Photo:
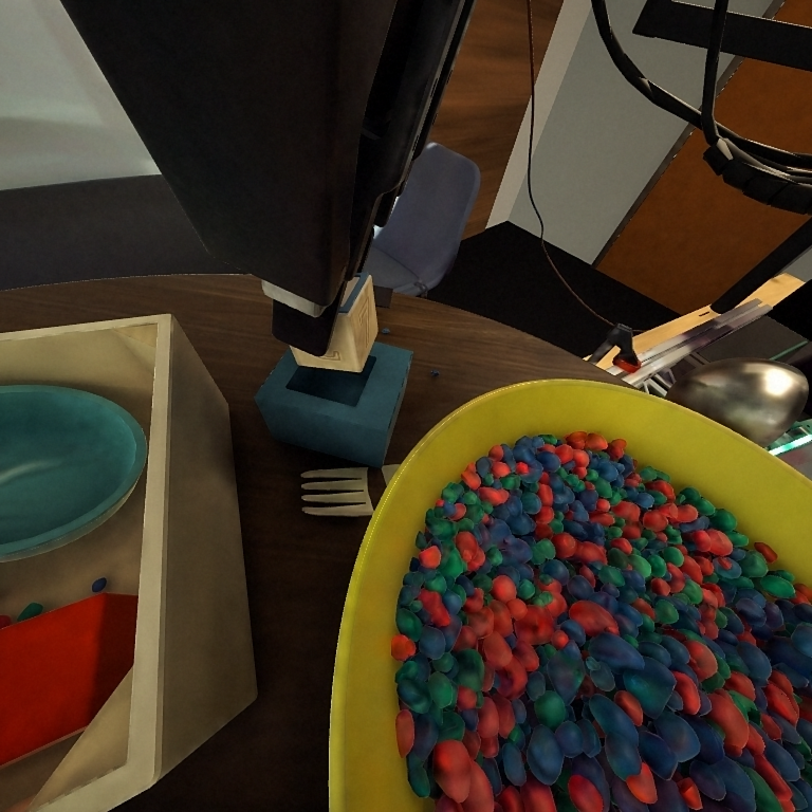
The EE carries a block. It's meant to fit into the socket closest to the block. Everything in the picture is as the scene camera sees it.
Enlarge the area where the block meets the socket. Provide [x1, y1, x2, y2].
[210, 280, 410, 480]
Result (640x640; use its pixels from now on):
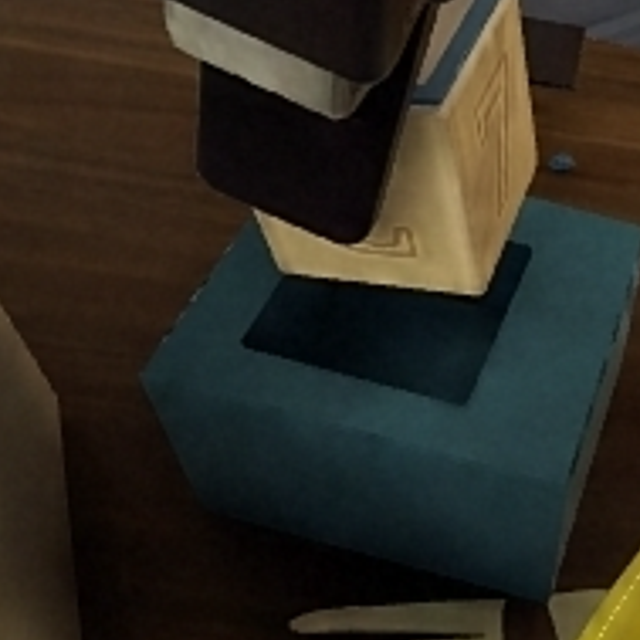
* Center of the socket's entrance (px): x=396, y=293
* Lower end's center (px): x=415, y=216
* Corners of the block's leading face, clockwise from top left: x=356, y=146, x=539, y=164, x=486, y=300, x=278, y=275
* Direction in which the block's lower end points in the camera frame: [0.02, 0.62, 0.78]
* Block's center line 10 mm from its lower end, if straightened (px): x=412, y=163
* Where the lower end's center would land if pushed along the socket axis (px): x=418, y=261
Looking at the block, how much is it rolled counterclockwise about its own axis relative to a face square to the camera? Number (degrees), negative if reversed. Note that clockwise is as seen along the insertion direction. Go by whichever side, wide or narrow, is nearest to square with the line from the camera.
-28
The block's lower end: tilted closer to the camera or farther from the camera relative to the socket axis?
Closer
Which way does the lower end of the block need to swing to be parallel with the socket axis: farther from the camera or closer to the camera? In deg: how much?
4 deg farther
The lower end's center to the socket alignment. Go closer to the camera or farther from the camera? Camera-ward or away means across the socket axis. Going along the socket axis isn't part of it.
Closer
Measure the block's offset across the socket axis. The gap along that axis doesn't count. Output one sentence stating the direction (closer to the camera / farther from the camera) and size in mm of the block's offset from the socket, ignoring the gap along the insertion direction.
The block is 6.3 mm farther from the camera.
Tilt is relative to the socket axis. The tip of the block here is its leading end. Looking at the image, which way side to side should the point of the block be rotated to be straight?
Left
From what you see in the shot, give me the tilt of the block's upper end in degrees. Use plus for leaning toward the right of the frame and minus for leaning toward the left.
-9°
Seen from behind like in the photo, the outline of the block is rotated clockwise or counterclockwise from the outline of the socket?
counterclockwise
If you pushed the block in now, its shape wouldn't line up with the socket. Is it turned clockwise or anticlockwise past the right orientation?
It's turned anticlockwise past it.
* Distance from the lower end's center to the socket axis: 7.3 mm
